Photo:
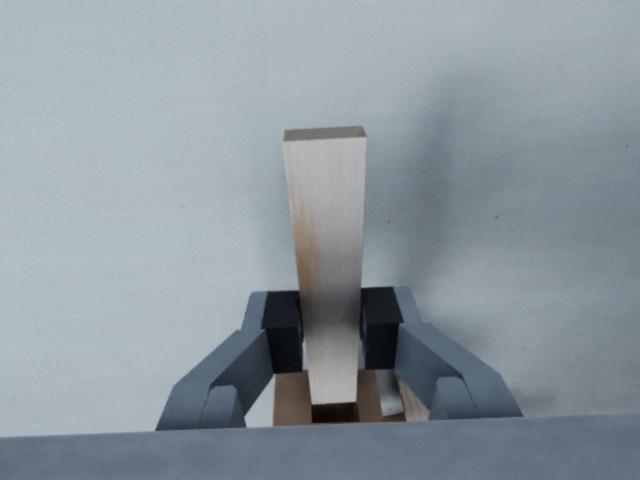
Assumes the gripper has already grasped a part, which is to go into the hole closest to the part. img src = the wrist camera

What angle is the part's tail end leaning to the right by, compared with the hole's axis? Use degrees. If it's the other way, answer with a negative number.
-8

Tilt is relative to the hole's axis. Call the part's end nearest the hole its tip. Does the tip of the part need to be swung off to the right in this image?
No.

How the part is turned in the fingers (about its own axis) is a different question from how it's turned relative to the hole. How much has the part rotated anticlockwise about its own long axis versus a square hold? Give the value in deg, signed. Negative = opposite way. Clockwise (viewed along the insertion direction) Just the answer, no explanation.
1

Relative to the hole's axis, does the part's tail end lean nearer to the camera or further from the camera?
further

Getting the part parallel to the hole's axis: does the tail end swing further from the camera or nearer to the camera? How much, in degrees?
7° nearer

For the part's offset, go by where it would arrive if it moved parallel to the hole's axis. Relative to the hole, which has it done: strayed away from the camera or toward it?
away

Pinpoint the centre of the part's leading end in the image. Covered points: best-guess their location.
(333, 394)

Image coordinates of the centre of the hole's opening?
(335, 411)

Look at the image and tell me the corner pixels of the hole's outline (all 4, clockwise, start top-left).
(311, 400), (357, 399), (360, 422), (311, 423)

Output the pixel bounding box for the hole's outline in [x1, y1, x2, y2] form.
[311, 399, 360, 423]

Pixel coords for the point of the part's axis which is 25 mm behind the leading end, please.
(332, 357)

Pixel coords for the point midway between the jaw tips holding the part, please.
(330, 302)

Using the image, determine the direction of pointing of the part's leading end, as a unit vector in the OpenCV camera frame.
[0.04, 0.80, 0.60]

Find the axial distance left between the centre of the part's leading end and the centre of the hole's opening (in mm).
2

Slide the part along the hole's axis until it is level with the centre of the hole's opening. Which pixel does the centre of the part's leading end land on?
(333, 395)

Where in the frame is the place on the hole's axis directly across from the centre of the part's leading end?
(335, 409)
